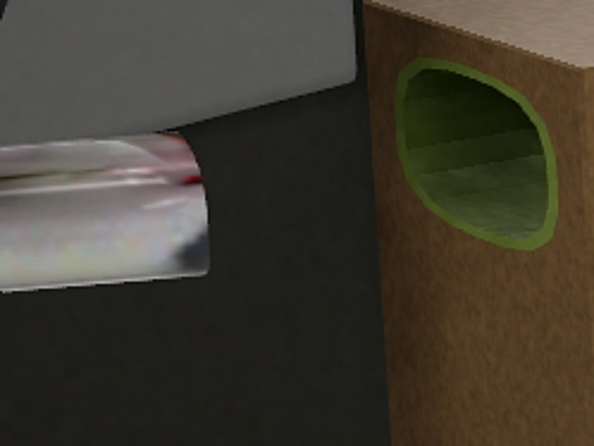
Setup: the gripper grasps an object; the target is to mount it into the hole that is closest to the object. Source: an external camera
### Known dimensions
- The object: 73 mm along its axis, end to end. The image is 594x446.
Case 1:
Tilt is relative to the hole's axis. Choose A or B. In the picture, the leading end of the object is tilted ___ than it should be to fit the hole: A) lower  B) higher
A
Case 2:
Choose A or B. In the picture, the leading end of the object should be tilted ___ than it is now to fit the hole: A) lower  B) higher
B
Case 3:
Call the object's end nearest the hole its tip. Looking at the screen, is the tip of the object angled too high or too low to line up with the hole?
Too low
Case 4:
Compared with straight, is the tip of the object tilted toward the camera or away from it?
The tip is tilted 17.6° toward the camera.
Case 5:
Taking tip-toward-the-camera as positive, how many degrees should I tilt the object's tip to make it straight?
-17.6 degrees
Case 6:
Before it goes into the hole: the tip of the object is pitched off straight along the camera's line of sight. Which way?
Toward the lens
